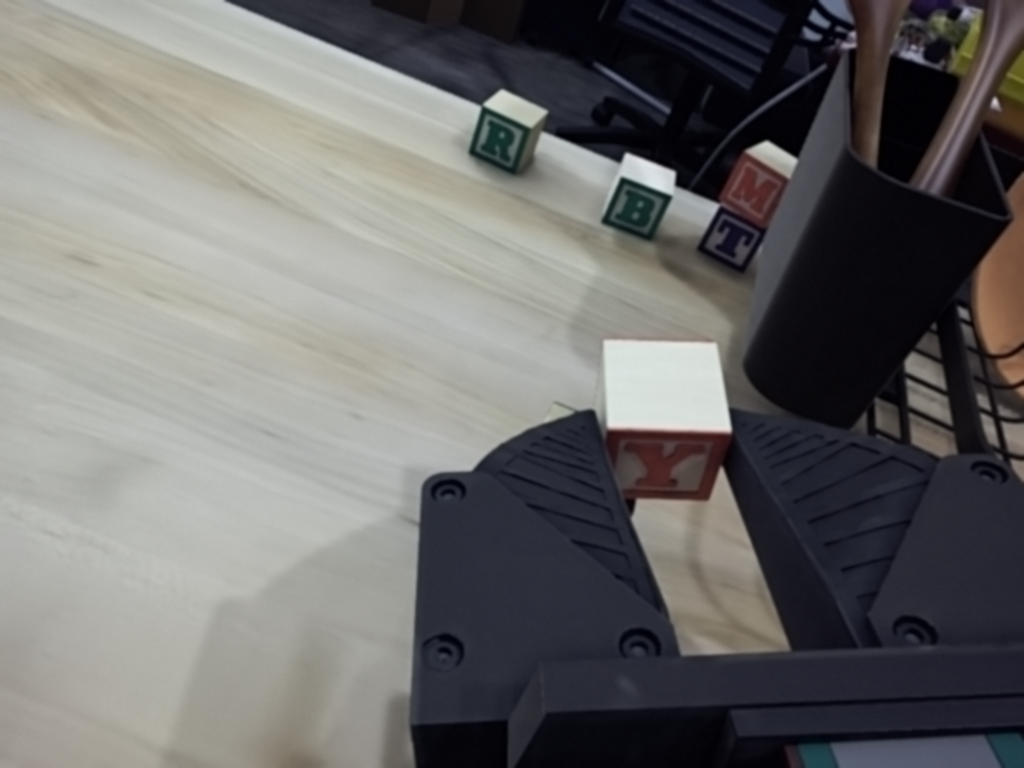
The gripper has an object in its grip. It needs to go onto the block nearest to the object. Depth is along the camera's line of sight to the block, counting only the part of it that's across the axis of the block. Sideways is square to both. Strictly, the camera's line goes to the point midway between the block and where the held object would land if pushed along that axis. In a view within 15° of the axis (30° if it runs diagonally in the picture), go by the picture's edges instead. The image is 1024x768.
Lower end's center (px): [648, 452]
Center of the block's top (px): [592, 454]
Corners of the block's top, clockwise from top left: [553, 400], [647, 437], [635, 513], [531, 472]
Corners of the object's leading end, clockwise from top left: [593, 407], [696, 411], [709, 501], [596, 497]
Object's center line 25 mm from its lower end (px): [662, 393]
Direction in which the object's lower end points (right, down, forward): [0.00, 0.65, 0.76]
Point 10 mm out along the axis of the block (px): [605, 429]
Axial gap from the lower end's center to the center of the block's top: 7 mm
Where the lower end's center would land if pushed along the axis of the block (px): [638, 469]
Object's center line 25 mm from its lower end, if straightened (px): [688, 388]
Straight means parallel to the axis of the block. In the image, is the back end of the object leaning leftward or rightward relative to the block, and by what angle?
Leftward, 12°
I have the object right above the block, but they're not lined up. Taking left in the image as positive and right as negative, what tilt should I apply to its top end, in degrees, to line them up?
-12°
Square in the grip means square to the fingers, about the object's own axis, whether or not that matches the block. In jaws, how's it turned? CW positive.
+5°
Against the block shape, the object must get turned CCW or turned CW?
CW
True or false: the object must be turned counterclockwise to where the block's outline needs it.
False
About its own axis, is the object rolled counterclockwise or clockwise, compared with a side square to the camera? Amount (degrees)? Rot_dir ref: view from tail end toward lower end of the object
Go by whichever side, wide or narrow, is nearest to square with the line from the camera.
Counterclockwise, 14°
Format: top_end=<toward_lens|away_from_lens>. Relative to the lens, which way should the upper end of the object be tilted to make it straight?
top_end=away_from_lens
